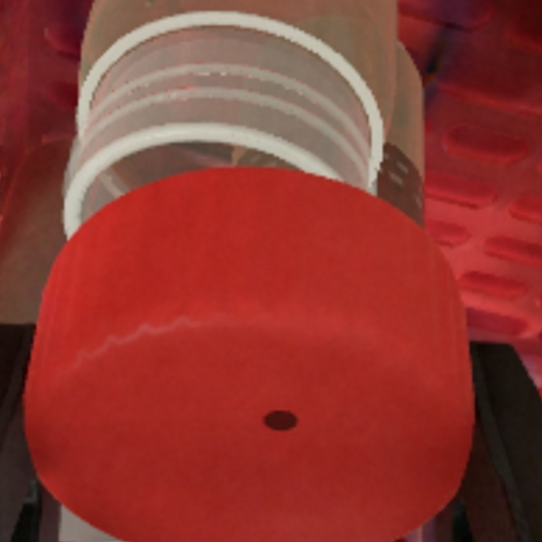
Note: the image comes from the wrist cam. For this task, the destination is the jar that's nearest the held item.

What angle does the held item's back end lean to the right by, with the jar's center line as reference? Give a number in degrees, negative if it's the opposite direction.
2
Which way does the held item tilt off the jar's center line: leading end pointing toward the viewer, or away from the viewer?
away
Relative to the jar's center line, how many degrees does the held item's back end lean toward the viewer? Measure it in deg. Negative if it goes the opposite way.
8
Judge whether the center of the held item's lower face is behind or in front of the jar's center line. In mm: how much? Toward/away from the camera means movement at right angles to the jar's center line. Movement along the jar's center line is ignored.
2.3 mm in front
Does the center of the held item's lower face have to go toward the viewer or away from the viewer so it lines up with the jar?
away
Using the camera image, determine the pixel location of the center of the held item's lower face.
(252, 332)
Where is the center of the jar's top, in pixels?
(214, 245)
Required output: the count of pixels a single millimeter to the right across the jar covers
8.9
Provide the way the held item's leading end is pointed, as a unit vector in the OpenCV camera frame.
[0.04, -0.78, 0.63]
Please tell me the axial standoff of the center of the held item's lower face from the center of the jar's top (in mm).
12.7
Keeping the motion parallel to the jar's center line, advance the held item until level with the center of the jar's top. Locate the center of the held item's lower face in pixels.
(262, 238)
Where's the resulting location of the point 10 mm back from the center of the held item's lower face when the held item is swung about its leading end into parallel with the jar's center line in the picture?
(243, 416)
